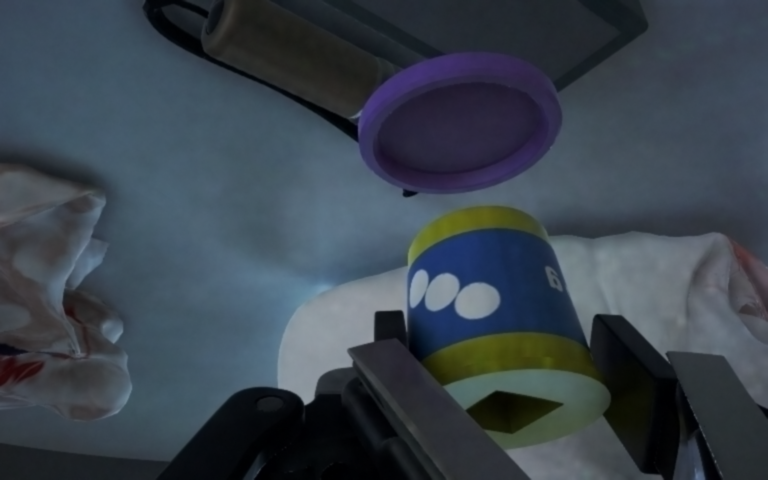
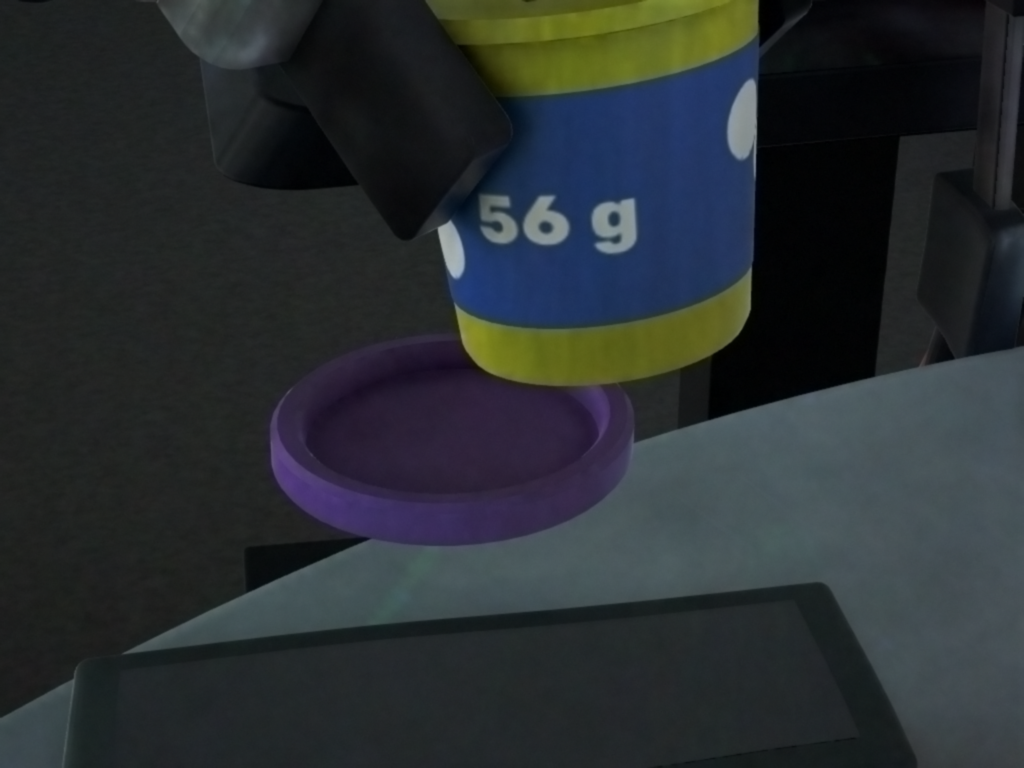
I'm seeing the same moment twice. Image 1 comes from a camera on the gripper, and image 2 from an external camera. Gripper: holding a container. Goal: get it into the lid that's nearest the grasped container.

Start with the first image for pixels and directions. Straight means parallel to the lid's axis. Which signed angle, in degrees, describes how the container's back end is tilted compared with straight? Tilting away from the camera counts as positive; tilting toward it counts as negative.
-9°
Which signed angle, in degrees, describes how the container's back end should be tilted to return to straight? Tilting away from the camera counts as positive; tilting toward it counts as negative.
+9°
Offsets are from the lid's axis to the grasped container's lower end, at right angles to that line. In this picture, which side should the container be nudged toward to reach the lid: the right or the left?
It should be nudged toward the left.
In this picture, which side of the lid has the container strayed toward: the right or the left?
It has strayed toward the right.
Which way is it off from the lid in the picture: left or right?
Right
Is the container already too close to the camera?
No
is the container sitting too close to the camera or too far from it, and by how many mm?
too far from the camera, 24.6 mm
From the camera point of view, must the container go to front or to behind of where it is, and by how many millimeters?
To front, 24.6 mm
